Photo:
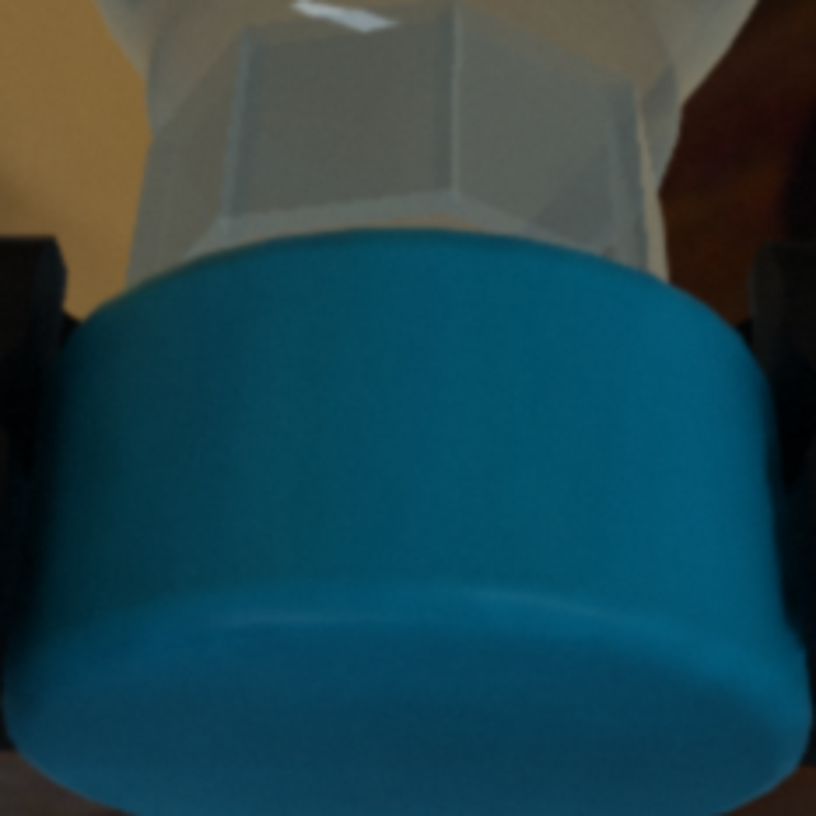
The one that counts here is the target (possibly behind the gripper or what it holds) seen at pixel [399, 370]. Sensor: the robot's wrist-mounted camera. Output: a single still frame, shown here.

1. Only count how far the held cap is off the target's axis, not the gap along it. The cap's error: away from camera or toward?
Toward the camera.
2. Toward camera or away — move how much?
2.2 mm away from the camera.
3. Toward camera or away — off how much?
2.2 mm toward the camera.
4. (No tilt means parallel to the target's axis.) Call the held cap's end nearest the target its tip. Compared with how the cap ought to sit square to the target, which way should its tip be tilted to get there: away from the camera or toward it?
Away from the camera
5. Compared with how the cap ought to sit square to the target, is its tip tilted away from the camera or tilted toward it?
Toward it
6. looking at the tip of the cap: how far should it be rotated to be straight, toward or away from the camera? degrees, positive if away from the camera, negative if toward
+7.1°
